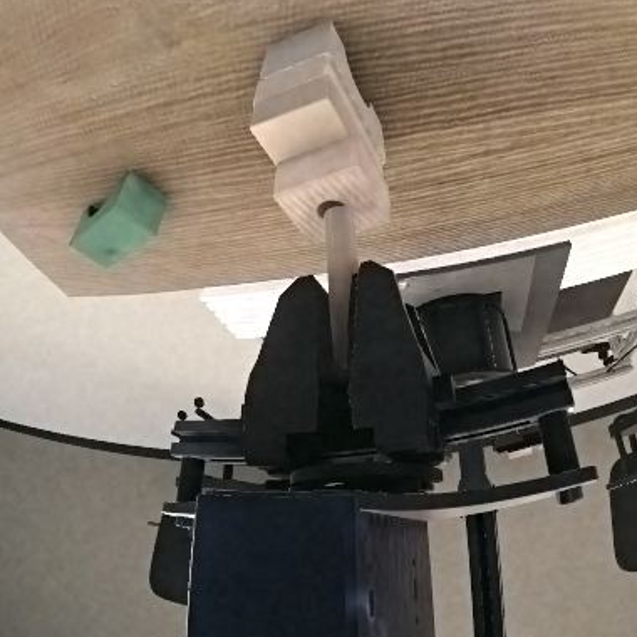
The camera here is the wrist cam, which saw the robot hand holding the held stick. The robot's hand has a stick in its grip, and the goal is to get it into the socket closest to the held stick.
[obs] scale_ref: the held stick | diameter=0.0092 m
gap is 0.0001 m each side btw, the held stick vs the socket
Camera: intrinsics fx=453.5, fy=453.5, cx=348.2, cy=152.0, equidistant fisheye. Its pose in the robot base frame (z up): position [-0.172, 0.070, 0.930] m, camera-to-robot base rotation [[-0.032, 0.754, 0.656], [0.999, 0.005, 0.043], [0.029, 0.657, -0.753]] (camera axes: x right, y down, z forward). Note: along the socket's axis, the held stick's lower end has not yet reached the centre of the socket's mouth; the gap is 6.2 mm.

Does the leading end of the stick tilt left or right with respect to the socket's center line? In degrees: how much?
left, 3°

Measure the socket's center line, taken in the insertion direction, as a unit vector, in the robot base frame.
[0.00, 0.00, -1.00]

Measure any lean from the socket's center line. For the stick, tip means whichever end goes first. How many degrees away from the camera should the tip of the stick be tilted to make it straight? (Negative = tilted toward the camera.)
7°

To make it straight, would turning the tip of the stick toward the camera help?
No

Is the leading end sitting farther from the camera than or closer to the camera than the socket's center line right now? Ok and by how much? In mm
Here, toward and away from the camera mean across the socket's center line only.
closer, 6 mm

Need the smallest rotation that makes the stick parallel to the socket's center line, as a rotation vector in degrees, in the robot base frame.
[3, -7, 0]

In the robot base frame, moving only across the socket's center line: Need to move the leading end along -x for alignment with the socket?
no

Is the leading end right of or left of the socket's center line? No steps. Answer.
right

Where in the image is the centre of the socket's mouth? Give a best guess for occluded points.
[331, 211]

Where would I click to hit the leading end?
[338, 214]

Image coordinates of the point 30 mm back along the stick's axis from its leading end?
[346, 303]

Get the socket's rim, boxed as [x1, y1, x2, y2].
[317, 201, 346, 220]

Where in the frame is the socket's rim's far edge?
[332, 220]

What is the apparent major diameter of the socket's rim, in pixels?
29 px

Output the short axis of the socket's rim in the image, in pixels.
19 px

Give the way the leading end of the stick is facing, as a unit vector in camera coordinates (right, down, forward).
[-0.08, -0.74, 0.67]

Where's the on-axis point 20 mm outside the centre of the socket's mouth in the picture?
[332, 260]

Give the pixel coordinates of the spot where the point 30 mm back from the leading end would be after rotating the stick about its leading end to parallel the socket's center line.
[340, 297]

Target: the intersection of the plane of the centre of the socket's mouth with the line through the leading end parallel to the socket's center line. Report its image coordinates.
[338, 199]
